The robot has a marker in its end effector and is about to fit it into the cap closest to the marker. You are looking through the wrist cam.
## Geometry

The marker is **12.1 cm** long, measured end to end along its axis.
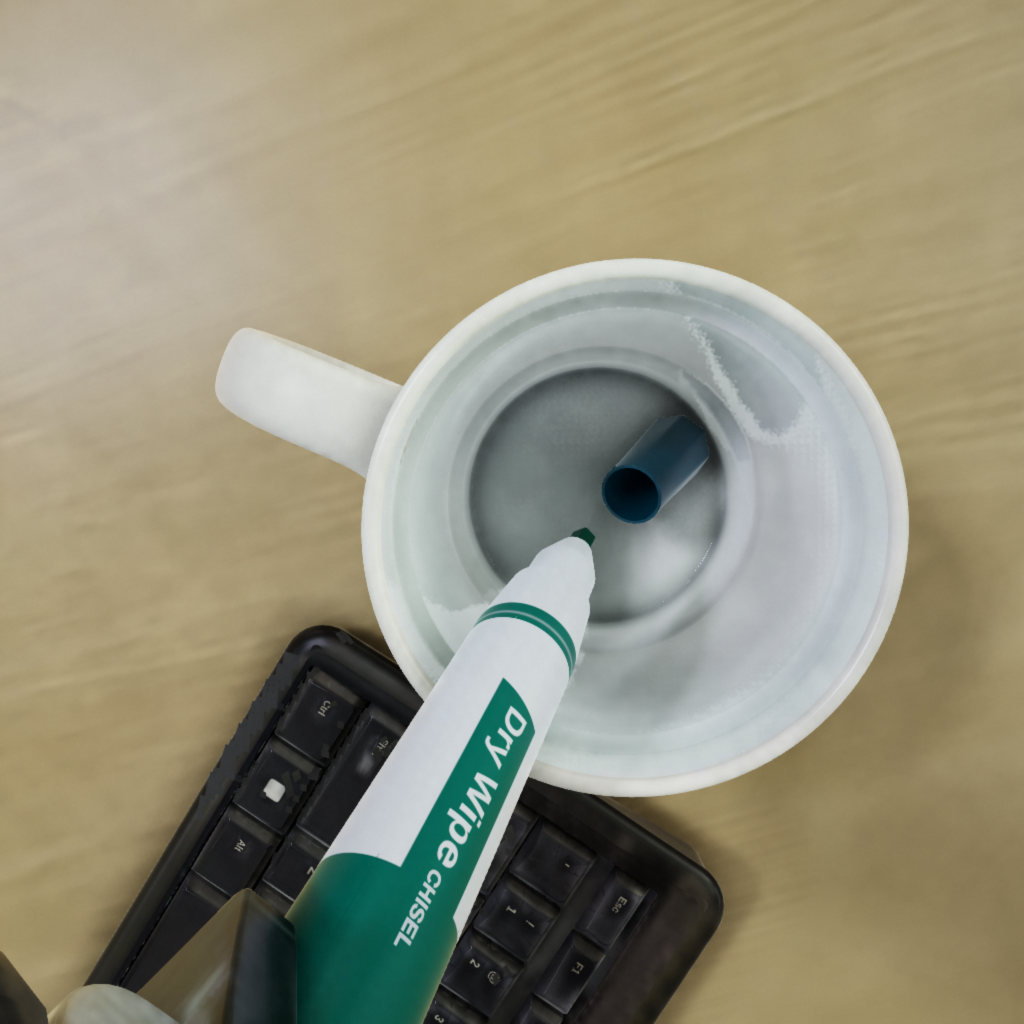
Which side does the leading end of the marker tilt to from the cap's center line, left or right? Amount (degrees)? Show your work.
Leading end at (582, 533)
50 mm back along its center line: (494, 697)
If it were straight, that would be at (455, 663)
The difference has a component of 38.3 px right
At about 5.97 px/mm, that's 38.3 / 5.97 = 6.4 mm
Its rear end leans asin(6.4 / 50) = 7° that way, so its leading end points left
=> 7° left
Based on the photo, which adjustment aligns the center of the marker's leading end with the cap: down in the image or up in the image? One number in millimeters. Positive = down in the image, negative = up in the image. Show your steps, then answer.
Leading end at (582, 533), cap at (631, 494)
Gap along the axis ≈ 29.0 mm
Pushed straight in, it lands at (632, 482)
Its miss has a component of 12.4 px up in the image
Scale that way ≈ 4.04 px/mm
Offset = 12.4 / 4.04 = 3.1 mm
=> 3.1
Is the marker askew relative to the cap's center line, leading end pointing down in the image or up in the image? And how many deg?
5° up
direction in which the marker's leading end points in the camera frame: [0.34, -0.48, 0.81]
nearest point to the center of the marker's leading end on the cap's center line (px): (581, 547)
